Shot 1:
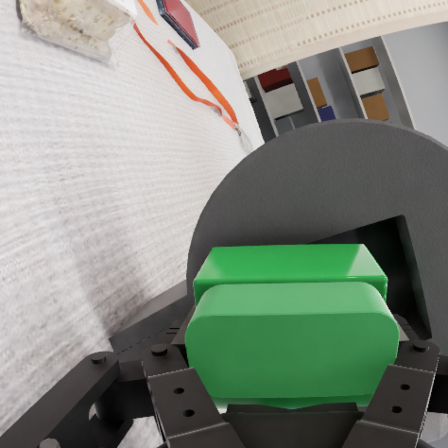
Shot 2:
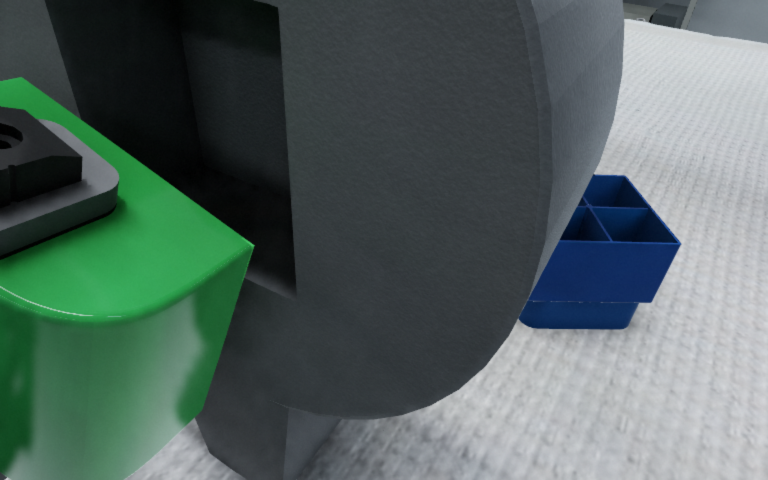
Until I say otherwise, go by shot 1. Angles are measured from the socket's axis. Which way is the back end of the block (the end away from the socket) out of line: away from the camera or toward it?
Away from the camera

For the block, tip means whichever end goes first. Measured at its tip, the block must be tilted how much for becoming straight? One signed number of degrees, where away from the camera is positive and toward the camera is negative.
+2°

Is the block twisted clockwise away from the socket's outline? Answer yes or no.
Yes

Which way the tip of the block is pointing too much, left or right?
It points too much to the left.

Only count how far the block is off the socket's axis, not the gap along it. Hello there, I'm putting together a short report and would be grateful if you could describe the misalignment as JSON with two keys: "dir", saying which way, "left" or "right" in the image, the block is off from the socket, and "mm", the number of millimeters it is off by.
{"dir": "left", "mm": 29}

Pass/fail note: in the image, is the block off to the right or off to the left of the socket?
Off to the left

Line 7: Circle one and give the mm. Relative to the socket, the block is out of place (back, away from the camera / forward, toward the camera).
Back, away from the camera, 1 mm

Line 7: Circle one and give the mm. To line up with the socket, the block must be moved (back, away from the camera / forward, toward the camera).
Forward, toward the camera, 1 mm
